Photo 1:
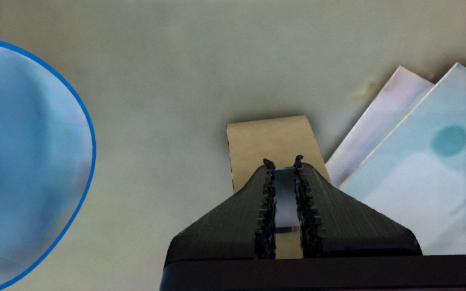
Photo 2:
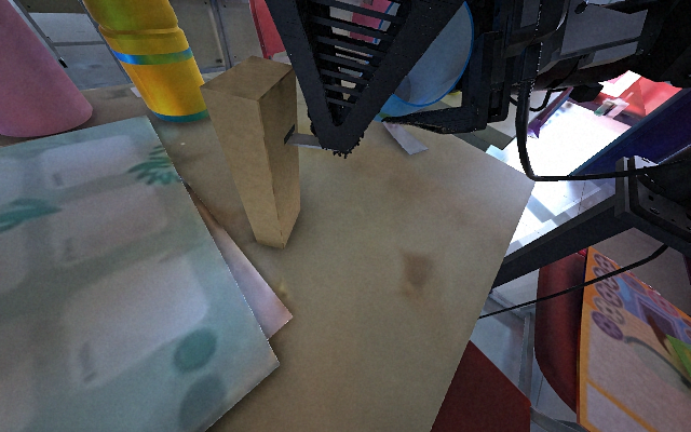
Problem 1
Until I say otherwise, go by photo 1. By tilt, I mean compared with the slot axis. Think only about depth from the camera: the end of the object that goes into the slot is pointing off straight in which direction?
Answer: Away from the camera

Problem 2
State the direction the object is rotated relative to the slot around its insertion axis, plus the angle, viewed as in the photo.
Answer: clockwise, 4.3°

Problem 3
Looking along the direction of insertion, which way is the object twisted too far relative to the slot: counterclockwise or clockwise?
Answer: clockwise

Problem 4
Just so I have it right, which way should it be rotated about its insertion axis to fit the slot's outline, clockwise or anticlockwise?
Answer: Anticlockwise

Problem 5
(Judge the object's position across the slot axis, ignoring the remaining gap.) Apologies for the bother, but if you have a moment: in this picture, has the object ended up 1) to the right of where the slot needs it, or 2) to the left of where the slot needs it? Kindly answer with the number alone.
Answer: 1
